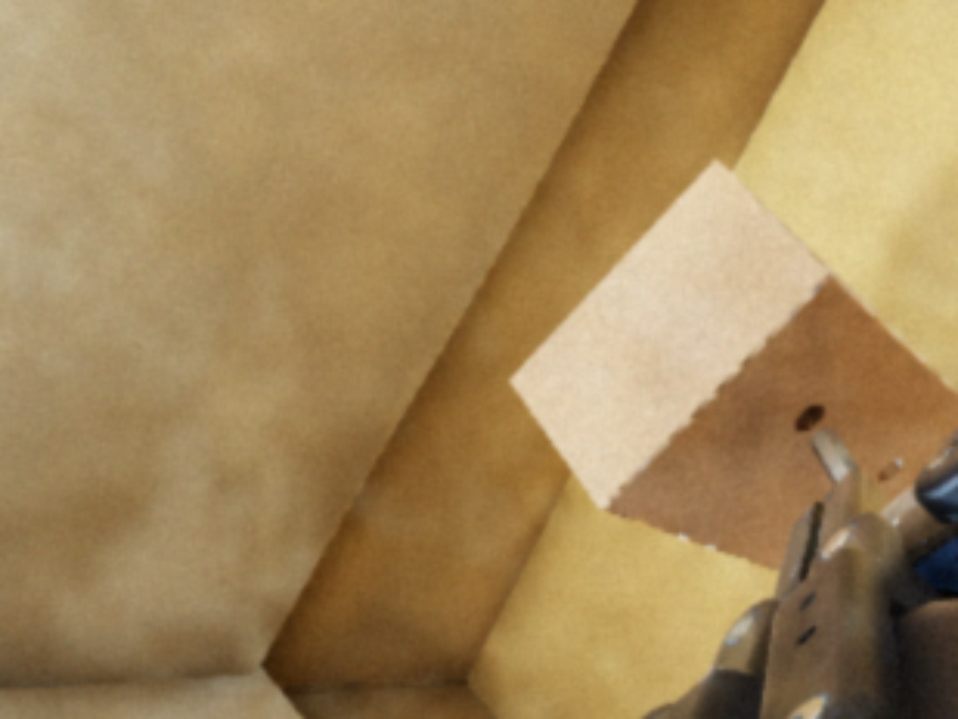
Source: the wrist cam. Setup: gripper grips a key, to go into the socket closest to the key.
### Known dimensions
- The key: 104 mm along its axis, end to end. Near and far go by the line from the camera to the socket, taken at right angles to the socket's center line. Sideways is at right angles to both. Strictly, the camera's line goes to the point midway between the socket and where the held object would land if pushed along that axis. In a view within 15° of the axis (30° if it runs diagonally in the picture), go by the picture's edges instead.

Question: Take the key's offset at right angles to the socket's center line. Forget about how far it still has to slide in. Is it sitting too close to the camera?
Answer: No
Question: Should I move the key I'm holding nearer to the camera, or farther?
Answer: I should move it nearer.
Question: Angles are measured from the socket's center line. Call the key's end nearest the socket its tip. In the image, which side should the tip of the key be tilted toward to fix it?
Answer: Left
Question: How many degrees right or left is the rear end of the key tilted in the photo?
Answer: 8.2° left.
